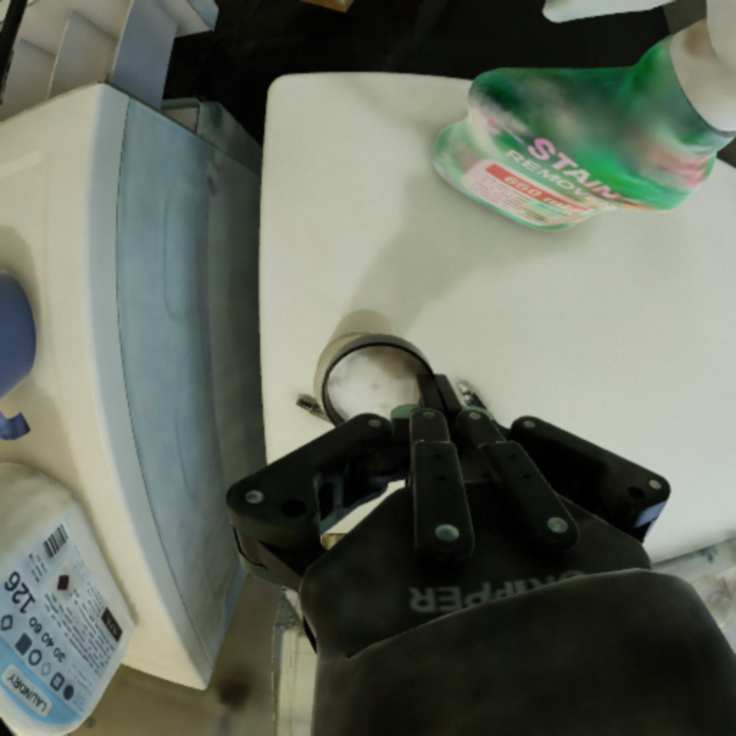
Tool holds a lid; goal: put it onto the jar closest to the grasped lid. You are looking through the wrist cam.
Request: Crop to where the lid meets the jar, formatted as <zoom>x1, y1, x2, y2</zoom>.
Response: <zoom>240, 230, 490, 480</zoom>
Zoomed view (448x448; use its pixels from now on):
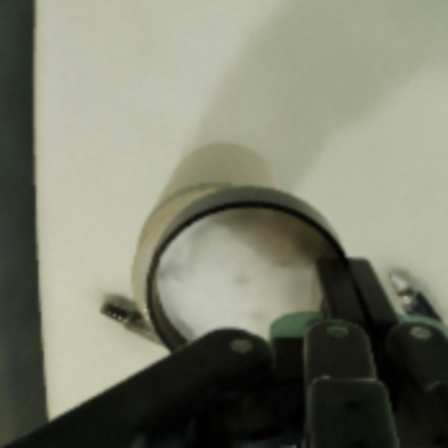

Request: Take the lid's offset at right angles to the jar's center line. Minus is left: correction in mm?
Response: -9.7 mm

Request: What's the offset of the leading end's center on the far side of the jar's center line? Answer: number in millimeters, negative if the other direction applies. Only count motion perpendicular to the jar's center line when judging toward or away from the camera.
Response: -3.2

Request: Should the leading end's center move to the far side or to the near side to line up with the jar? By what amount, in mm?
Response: 3.2 mm to the far side
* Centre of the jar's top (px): (212, 284)
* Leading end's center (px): (249, 277)
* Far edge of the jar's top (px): (210, 358)
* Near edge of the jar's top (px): (214, 203)
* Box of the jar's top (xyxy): [131, 204, 294, 356]
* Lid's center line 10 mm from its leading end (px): (250, 294)
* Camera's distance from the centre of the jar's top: 18.1 cm
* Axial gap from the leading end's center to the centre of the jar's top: 2.8 mm
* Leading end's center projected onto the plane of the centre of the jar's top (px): (249, 273)
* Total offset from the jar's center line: 10.2 mm
